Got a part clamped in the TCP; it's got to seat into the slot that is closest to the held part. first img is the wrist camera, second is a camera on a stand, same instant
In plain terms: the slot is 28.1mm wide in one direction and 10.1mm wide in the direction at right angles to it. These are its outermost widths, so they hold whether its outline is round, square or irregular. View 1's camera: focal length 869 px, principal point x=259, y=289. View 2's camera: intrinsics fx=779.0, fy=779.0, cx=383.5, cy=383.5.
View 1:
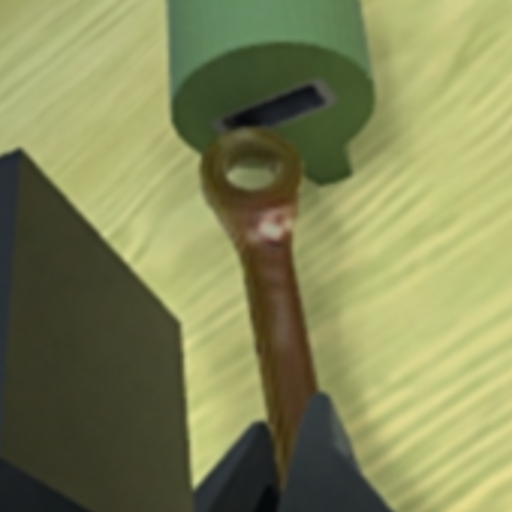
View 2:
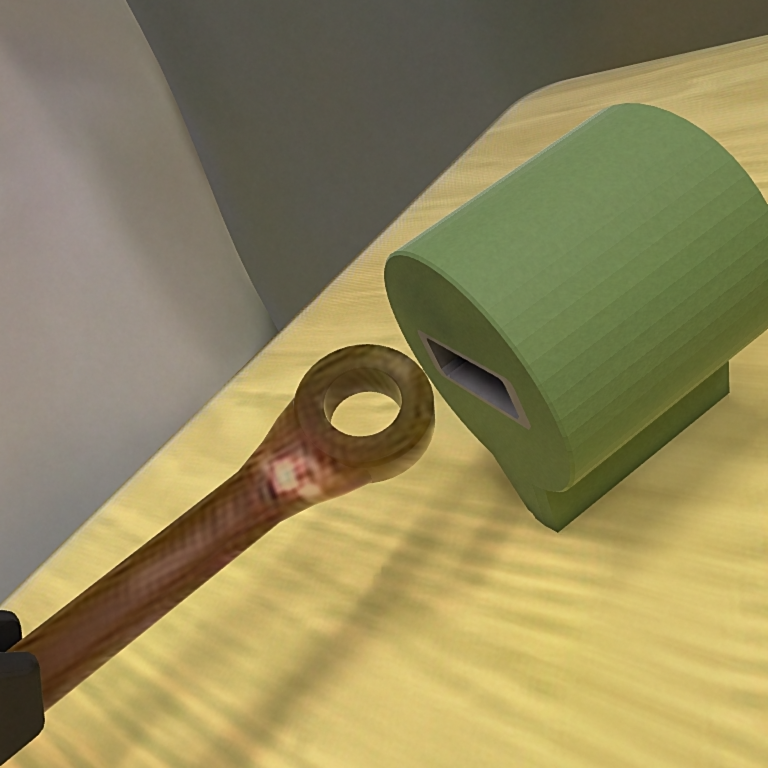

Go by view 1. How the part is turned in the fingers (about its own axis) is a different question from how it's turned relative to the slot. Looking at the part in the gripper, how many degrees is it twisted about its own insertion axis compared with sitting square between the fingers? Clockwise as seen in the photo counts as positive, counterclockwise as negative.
23°
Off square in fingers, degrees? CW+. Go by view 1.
+23°
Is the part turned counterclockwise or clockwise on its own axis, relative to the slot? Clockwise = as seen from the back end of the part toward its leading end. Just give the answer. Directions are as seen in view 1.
clockwise
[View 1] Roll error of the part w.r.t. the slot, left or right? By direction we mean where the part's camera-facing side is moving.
right
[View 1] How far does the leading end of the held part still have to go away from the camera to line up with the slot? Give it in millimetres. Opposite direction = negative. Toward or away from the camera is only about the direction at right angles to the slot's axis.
-0.5
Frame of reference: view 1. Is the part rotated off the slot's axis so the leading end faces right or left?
left
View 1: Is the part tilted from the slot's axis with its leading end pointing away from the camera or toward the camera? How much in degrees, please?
3° away
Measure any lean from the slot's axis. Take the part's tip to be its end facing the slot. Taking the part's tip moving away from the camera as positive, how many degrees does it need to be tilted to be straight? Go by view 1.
-3°
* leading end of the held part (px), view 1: x=244, y=136
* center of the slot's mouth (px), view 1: x=273, y=112
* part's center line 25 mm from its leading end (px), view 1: x=257, y=211
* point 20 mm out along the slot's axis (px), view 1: x=279, y=173
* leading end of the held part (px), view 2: x=416, y=371
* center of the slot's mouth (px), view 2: x=470, y=376
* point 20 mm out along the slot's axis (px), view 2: x=387, y=437
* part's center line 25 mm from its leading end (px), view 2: x=318, y=449
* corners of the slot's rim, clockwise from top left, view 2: x=424, y=336, x=502, y=379, x=521, y=422, x=443, y=373
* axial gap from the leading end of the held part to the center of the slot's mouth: 6.8 mm
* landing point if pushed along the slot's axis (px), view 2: x=443, y=352
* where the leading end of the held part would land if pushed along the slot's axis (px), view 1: x=242, y=116
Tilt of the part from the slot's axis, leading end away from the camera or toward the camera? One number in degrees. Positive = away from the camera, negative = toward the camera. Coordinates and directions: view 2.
+5
